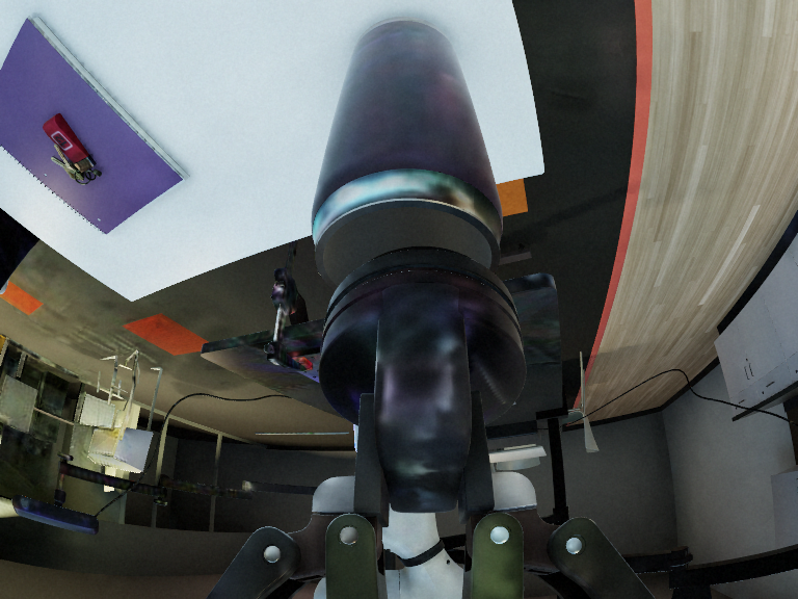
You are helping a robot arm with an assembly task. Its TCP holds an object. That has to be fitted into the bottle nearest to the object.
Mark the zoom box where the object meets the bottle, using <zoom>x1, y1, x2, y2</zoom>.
<zoom>230, 119, 710, 599</zoom>
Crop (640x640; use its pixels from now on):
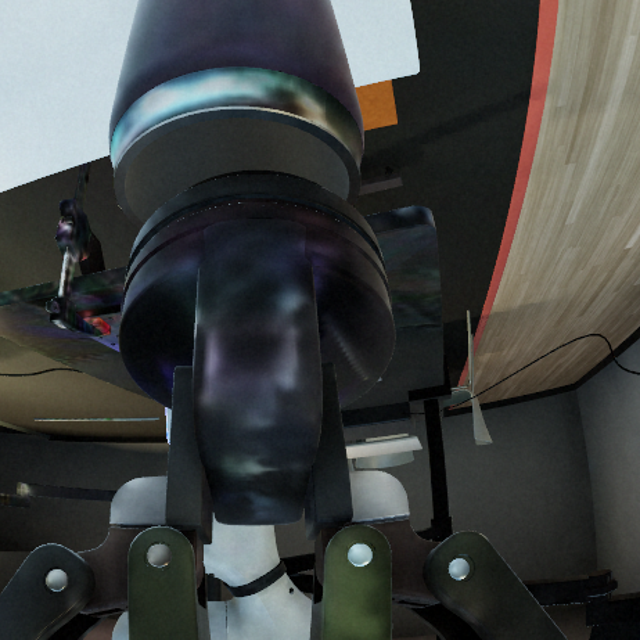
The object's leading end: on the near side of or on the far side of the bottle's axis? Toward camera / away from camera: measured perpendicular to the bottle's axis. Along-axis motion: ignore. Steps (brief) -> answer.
Leading end at [255, 265], bottle at [237, 196]
Gap along the axis ≈ 17.3 mm
Pushed straight in, it lands at [254, 218]
Its miss has a component of 22.4 px to the far side
Scale that way ≈ 1.74 px/mm
Offset = 22.4 / 1.74 = 12.9 mm
Answer: far side
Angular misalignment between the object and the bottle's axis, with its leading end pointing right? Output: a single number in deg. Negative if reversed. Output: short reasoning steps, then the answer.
Leading end at [255, 265]
50 mm back along its center line: [257, 401]
If it were straight, that would be at [259, 424]
The difference has a component of 2.7 px left
At about 3.84 px/mm, that's 2.7 / 3.84 = 0.7 mm
Its rear end leans asin(0.7 / 50) = 1° that way, so its leading end points right
Answer: 1
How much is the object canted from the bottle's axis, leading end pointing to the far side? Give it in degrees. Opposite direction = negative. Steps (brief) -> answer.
If it were straight, the object would be seen about 63° from end-on
It's seen about 42° from end-on
Its rear end leans 63 - 42 = 21° to the near side, so its leading end points to the far side
Answer: 21
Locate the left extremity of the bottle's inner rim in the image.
[126, 200]
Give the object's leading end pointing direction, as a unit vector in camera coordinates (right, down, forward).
[0.03, -0.63, 0.78]
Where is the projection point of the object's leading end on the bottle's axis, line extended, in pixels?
[237, 245]
